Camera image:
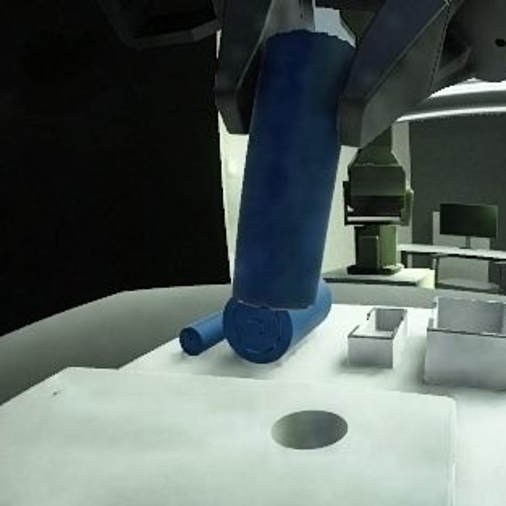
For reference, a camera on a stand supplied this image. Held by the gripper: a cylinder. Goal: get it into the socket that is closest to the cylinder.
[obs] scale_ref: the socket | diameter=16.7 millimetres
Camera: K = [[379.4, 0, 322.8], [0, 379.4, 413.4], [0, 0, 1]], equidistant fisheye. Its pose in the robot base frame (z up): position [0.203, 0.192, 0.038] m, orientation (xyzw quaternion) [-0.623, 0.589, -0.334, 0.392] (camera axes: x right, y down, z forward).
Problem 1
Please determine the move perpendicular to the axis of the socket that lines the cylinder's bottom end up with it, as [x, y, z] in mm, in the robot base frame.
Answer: [0.2, -4.9, 0.0]
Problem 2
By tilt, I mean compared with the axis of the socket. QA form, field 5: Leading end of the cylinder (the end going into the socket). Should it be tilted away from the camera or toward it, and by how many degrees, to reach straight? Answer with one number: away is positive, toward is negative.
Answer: -5°
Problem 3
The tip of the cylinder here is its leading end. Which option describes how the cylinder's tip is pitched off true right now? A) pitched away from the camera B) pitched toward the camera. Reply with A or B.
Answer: A
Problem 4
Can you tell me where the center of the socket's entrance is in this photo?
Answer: [308, 427]
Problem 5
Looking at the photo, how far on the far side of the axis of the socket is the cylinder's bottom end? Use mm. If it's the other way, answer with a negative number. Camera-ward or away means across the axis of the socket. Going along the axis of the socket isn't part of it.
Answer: +1
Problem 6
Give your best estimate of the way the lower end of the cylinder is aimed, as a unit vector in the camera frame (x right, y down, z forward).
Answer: [-0.15, 0.84, 0.53]
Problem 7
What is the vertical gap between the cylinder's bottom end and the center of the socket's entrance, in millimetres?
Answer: 28 mm
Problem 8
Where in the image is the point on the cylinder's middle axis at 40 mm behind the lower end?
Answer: [303, 89]
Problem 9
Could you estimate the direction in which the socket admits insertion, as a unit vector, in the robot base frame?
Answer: [0.00, 0.00, -1.00]
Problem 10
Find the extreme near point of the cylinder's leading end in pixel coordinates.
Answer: [272, 310]
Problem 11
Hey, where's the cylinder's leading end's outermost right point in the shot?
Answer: [315, 302]
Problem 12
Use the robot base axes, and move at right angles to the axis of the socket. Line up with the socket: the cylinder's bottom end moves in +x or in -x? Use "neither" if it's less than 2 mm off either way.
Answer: neither
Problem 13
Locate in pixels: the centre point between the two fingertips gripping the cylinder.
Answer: [297, 128]
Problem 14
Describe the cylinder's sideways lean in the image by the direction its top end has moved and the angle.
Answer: Right, 11°
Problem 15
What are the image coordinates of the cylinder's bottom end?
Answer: [274, 298]
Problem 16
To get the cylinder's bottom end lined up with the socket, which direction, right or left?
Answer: right
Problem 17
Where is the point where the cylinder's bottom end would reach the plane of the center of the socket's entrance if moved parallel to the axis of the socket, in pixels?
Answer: [286, 428]
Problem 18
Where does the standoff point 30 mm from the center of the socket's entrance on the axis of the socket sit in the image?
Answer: [298, 288]
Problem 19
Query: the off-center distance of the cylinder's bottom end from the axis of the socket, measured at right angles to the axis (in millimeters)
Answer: 5 mm
